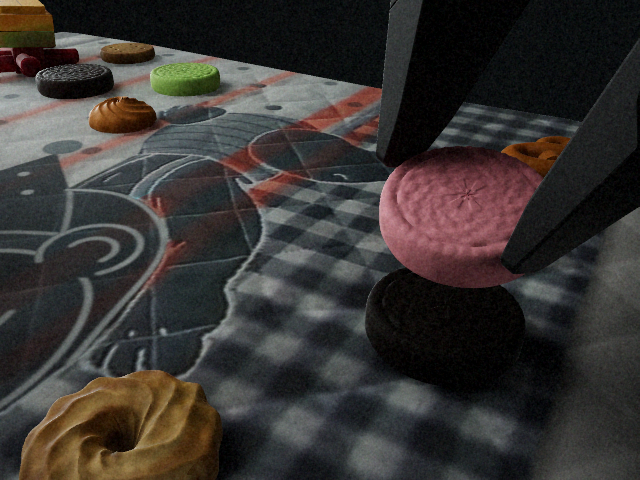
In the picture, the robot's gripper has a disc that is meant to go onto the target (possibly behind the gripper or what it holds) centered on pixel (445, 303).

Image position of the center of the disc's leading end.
(462, 226)

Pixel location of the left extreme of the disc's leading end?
(381, 215)

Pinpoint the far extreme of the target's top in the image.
(452, 263)

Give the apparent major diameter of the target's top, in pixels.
158

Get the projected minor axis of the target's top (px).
91

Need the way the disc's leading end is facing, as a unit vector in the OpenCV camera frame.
[0.07, 0.70, 0.71]

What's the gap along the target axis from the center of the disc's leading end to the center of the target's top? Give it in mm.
25.3 mm

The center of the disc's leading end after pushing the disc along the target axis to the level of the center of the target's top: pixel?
(448, 310)

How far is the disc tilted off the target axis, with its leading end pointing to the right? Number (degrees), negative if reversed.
1

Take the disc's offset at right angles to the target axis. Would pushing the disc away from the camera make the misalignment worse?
No

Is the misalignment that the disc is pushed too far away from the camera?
No

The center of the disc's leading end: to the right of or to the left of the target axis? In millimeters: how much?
1.0 mm right

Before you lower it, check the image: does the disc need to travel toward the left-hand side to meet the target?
Yes

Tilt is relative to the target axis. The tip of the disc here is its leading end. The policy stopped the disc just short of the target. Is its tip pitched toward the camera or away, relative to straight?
Its tip is pitched away from the camera.

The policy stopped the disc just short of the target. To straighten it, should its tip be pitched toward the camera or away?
Its tip should be pitched toward the camera.

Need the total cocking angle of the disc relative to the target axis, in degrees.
16
